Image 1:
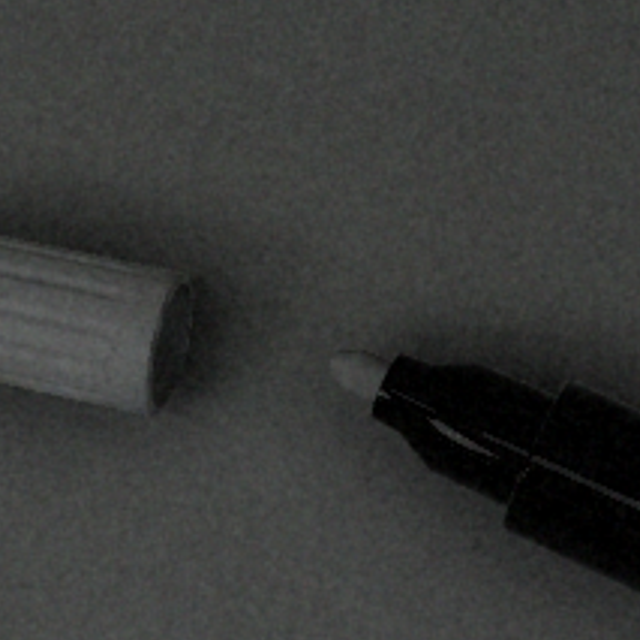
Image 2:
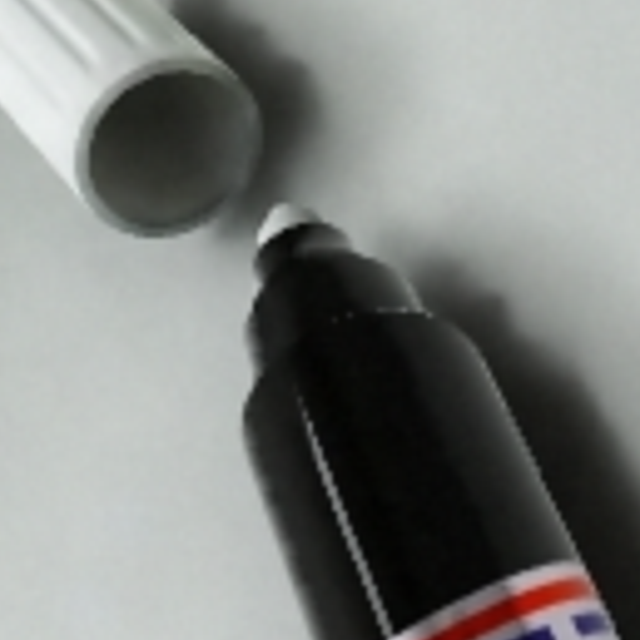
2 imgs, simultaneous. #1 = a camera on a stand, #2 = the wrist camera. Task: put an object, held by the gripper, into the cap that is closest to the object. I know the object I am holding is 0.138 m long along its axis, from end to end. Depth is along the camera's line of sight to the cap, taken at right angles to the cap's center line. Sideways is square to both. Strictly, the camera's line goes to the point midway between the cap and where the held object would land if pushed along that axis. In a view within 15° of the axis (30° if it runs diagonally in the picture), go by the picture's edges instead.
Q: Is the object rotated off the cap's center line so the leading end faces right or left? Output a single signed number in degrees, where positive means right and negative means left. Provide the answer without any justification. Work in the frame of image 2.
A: 13.0
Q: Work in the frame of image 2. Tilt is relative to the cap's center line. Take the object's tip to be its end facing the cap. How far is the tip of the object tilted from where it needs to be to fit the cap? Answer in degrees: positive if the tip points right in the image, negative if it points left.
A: +13.0°
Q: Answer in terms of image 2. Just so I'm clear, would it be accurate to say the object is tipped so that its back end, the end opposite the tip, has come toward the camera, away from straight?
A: No
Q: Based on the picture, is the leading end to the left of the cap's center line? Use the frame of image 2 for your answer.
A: no
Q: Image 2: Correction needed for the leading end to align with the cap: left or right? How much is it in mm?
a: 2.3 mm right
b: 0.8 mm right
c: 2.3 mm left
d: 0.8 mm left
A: c
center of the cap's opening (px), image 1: [171, 345]
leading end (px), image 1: [328, 358]
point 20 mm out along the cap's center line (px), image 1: [385, 391]
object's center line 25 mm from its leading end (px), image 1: [574, 471]
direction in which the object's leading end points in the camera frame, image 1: [-0.91, -0.41, 0.08]
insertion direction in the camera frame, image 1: [-0.98, -0.21, -0.01]
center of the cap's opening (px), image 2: [171, 150]
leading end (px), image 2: [282, 212]
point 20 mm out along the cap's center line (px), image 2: [287, 269]
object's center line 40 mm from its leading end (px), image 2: [453, 616]
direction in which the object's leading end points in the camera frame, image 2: [-0.40, -0.56, 0.72]
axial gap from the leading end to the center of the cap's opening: 14.1 mm
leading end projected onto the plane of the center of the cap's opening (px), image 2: [201, 131]
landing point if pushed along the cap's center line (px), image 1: [179, 327]
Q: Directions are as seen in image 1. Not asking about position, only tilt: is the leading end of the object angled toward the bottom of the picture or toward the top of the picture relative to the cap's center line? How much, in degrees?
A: up, 12.4 degrees
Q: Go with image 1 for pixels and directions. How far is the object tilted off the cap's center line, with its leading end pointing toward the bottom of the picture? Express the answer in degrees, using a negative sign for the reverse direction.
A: -12.4
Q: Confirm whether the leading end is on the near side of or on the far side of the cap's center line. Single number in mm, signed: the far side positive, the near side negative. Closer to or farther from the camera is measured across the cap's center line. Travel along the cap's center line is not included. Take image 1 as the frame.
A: 1.6
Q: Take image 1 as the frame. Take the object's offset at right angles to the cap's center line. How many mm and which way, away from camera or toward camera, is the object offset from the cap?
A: 1.6 mm away from the camera.
